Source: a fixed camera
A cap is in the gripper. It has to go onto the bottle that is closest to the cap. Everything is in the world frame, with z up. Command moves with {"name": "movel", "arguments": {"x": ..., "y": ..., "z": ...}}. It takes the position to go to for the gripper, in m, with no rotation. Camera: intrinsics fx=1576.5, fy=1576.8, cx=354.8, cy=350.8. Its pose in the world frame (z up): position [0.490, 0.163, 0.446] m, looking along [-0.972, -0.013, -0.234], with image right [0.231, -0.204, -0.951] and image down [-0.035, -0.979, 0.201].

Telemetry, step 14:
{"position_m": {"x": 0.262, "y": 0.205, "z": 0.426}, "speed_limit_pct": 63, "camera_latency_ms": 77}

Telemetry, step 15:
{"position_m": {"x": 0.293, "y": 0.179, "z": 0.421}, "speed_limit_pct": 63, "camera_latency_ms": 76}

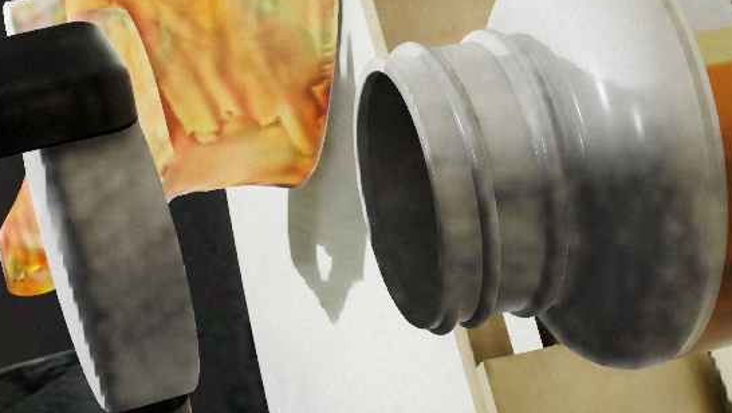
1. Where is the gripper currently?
{"x": 0.293, "y": 0.179, "z": 0.421}

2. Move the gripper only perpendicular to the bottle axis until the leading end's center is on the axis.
{"name": "movel", "arguments": {"x": 0.297, "y": 0.178, "z": 0.421}}

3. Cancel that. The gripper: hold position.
{"name": "movel", "arguments": {"x": 0.293, "y": 0.179, "z": 0.421}}

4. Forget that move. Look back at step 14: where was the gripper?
{"x": 0.262, "y": 0.205, "z": 0.426}

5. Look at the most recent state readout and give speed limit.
63%
